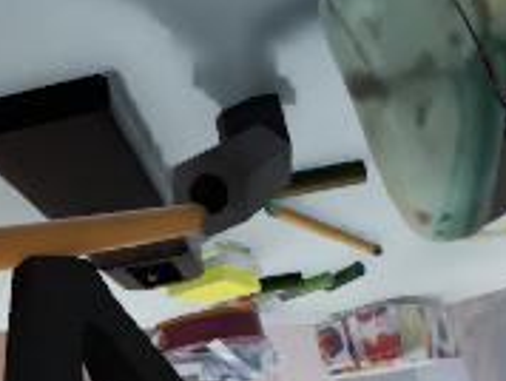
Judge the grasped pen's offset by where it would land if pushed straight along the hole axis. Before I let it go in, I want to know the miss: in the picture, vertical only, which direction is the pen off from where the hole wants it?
Down
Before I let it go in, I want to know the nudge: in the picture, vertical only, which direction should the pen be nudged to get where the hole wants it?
Up
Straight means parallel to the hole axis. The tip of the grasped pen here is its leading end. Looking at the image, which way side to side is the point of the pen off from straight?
Right
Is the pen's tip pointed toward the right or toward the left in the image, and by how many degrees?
Toward the right, 8°
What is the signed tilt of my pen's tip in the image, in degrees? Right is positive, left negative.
8°
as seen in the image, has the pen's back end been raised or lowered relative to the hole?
it's been raised.
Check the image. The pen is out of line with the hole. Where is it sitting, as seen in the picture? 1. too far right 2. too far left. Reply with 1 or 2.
1
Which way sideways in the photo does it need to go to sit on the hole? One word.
left
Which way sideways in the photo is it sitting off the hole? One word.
right
